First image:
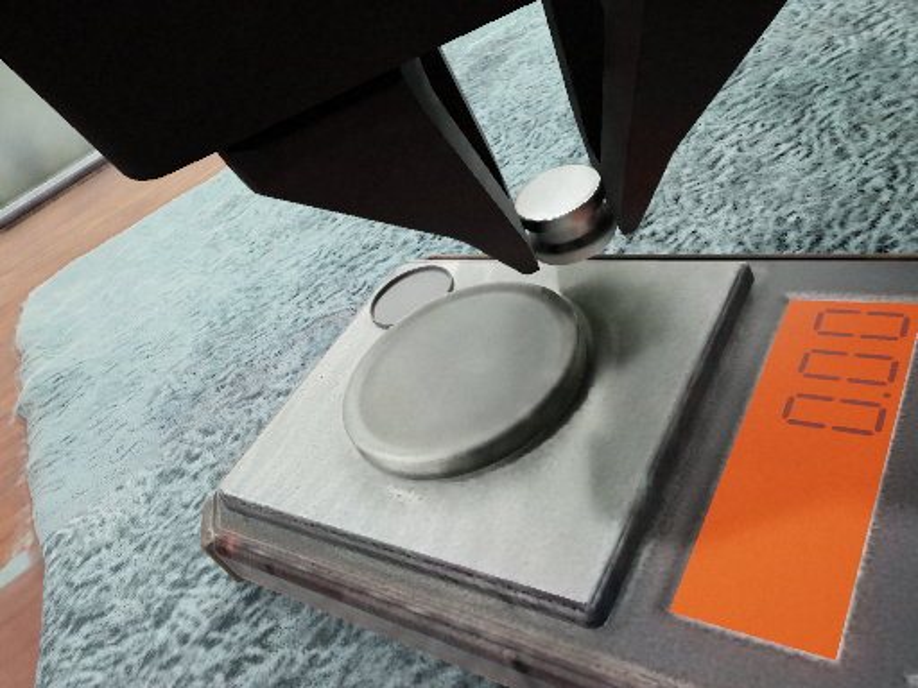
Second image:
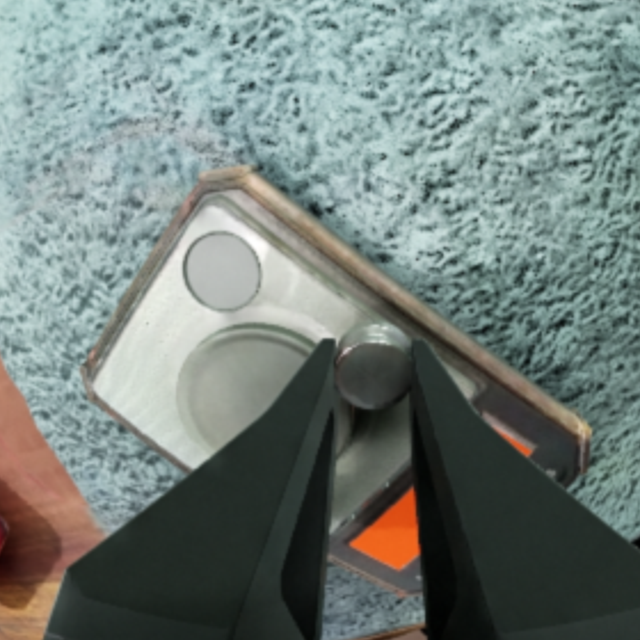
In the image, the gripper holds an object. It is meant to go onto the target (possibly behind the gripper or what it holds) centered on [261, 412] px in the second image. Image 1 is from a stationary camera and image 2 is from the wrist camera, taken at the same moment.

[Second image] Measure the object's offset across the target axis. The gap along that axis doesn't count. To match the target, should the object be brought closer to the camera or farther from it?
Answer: Farther
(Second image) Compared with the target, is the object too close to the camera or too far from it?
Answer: Too close
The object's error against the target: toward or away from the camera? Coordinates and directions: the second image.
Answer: Toward
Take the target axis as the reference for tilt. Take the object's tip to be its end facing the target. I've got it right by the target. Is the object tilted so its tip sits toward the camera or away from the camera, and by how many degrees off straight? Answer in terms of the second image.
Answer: Tip toward the camera, 2.9°
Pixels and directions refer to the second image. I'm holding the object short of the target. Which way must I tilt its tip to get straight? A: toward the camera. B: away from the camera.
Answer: B
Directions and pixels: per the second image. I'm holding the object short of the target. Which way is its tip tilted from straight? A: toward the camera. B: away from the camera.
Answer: A
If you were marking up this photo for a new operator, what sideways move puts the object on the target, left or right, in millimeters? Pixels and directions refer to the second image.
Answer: Left, 21.8 mm
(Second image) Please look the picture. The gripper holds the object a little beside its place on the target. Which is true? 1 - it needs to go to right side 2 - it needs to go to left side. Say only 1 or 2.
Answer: 2
